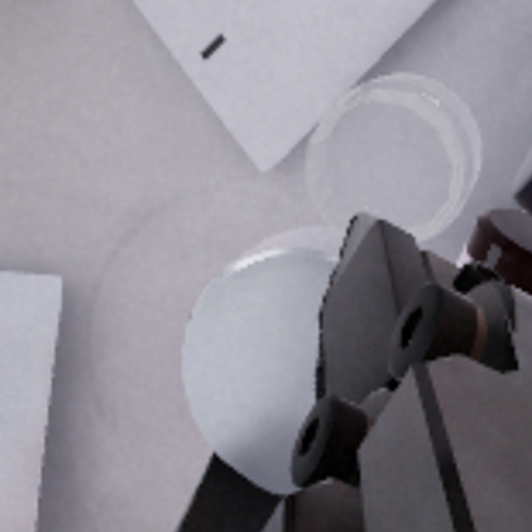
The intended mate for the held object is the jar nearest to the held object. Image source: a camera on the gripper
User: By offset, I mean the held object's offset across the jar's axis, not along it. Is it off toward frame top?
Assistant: No
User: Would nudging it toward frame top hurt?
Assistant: No
